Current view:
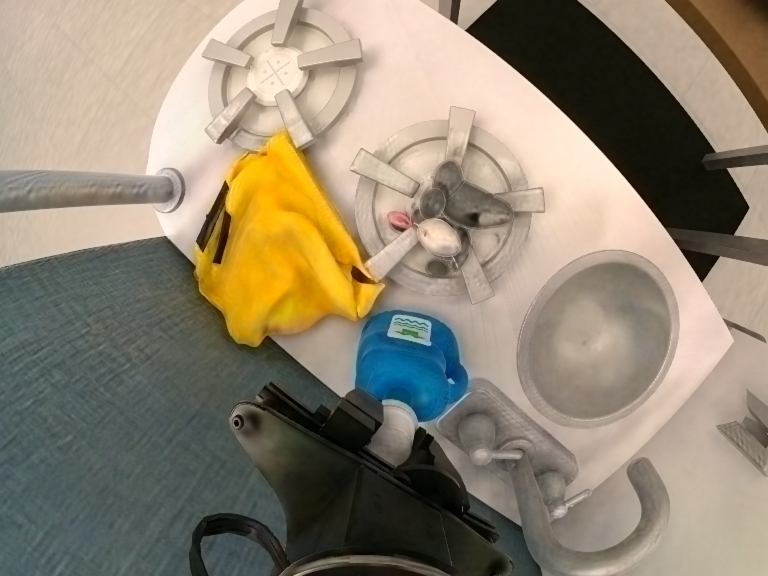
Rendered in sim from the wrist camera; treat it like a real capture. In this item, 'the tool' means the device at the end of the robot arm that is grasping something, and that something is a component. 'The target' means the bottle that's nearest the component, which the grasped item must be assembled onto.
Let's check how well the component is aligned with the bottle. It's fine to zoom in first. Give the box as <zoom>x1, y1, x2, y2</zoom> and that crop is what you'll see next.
<zoom>330, 370, 460, 500</zoom>
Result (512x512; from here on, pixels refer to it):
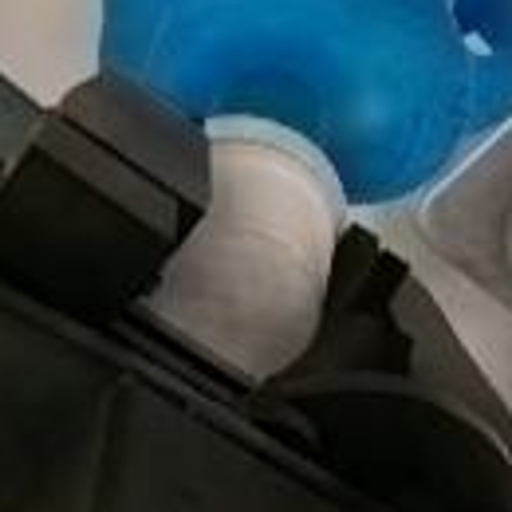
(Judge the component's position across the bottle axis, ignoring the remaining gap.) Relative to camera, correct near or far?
Far
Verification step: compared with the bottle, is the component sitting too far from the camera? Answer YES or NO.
NO
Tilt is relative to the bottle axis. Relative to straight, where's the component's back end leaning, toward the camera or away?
It's leaning toward the camera.
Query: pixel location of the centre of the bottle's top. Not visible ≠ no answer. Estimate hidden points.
[261, 163]
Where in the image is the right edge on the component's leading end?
[344, 229]
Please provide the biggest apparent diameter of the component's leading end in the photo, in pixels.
216
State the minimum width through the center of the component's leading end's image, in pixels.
192
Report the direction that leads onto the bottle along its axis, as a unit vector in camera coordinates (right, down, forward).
[0.12, -0.19, 0.97]
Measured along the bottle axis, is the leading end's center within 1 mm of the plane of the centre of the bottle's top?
No
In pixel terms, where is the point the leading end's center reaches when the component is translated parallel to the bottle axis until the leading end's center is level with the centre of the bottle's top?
[251, 141]
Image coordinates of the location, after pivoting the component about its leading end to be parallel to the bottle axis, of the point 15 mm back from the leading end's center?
[223, 285]
